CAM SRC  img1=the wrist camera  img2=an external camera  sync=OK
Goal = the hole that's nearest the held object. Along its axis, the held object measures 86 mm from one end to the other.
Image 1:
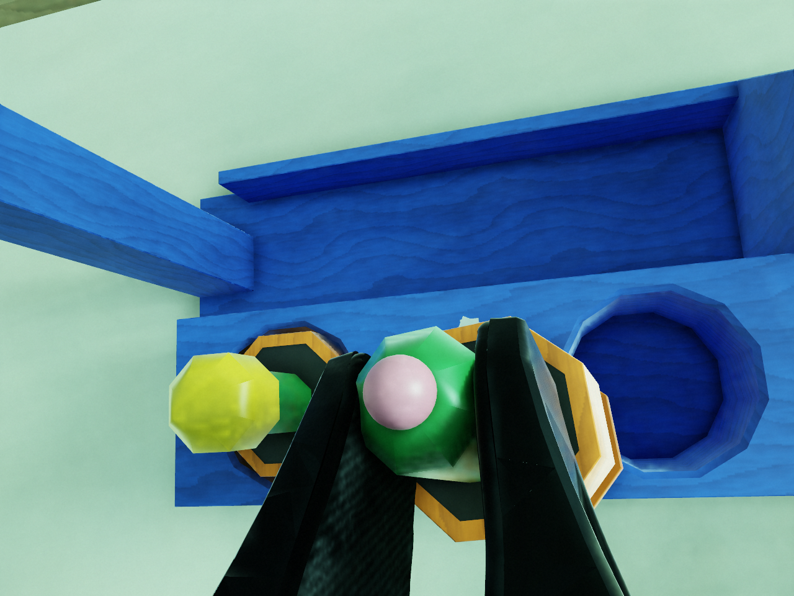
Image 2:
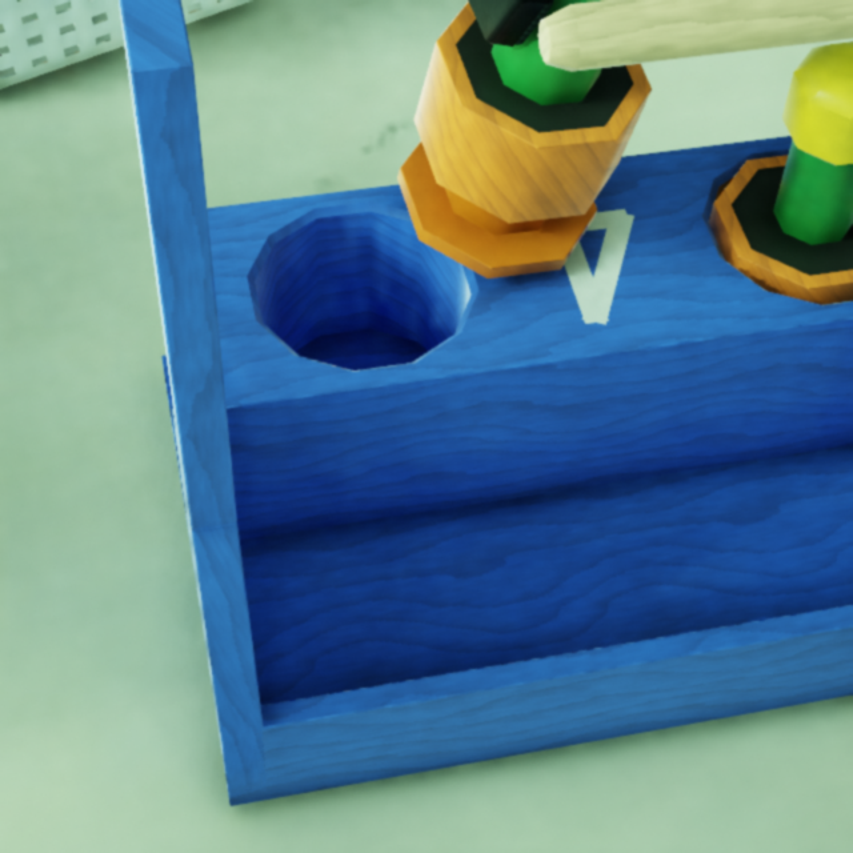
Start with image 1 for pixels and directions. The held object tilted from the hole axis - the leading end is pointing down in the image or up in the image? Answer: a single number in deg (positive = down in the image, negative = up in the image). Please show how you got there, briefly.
Leading end at (532, 444)
50 mm back along its center line: (470, 419)
If it were straight, that would be at (512, 461)
The difference has a component of 40.6 px up in the image
At about 5.9 px/mm, that's 40.6 / 5.9 = 6.9 mm
Its back end leans asin(6.9 / 50) = 8° that way, so its leading end points down in the image
=> 8
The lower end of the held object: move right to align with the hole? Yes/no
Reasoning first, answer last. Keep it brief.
Leading end at (532, 444), hole at (658, 379)
Gap along the axis ≈ 5.3 mm
Pushed straight in, it lands at (533, 443)
Its miss has a component of 128.5 px left
Scale that way ≈ 4.18 px/mm
Offset = 128.5 / 4.18 = 30.7 mm
=> Yes
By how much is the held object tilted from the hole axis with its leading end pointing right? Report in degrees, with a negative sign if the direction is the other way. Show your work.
Leading end at (532, 444)
50 mm back along its center line: (470, 419)
If it were straight, that would be at (512, 461)
The difference has a component of 41.6 px left
At about 5.77 px/mm, that's 41.6 / 5.77 = 7.2 mm
Its back end leans asin(7.2 / 50) = 8° that way, so its leading end points right
=> 8
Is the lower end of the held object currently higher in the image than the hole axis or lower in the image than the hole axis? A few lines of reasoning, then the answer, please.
Leading end at (532, 444), hole at (658, 379)
Gap along the axis ≈ 5.3 mm
Pushed straight in, it lands at (533, 443)
Its miss has a component of 63.9 px down in the image
Scale that way ≈ 4.07 px/mm
Offset = 63.9 / 4.07 = 15.7 mm
=> Lower
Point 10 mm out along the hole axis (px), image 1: (664, 377)
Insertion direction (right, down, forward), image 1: [0.27, 0.16, 0.95]
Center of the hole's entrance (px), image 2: (362, 283)
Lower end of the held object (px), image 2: (495, 199)
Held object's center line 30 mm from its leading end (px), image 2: (530, 105)
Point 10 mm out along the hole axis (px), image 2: (362, 249)
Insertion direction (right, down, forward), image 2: [-0.03, 0.62, 0.78]
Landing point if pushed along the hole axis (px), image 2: (493, 217)
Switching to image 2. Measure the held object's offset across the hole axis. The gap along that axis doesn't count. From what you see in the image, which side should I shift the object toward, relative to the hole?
The left
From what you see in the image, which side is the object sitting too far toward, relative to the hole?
The right
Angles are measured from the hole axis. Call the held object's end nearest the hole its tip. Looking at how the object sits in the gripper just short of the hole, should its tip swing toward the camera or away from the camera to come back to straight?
Its tip should swing 6° toward the camera.
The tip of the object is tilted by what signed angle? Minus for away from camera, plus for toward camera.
-6°
